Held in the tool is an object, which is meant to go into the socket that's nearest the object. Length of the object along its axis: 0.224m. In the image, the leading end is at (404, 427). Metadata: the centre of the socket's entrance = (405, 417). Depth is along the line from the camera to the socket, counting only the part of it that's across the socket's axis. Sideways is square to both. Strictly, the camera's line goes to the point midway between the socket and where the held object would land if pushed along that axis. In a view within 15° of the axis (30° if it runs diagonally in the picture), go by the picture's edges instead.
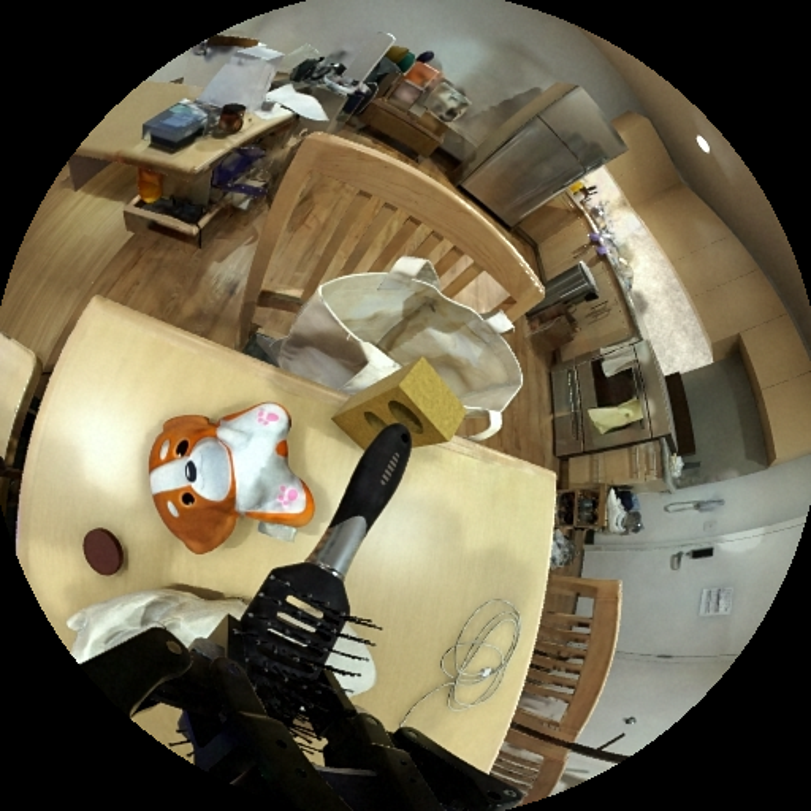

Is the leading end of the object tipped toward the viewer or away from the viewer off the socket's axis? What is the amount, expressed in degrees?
13° away

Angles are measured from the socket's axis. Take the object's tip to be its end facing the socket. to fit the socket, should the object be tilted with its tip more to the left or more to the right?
right

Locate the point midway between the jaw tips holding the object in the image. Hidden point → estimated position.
(270, 655)

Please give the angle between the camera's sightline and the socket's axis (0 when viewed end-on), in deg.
59

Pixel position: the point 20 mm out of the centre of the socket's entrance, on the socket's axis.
(391, 438)

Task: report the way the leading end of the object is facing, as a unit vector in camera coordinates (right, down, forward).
[0.34, -0.60, 0.72]

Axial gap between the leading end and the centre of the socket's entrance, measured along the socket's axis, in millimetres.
8.4 mm

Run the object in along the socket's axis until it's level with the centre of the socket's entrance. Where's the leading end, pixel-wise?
(410, 418)

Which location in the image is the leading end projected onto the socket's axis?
(399, 426)
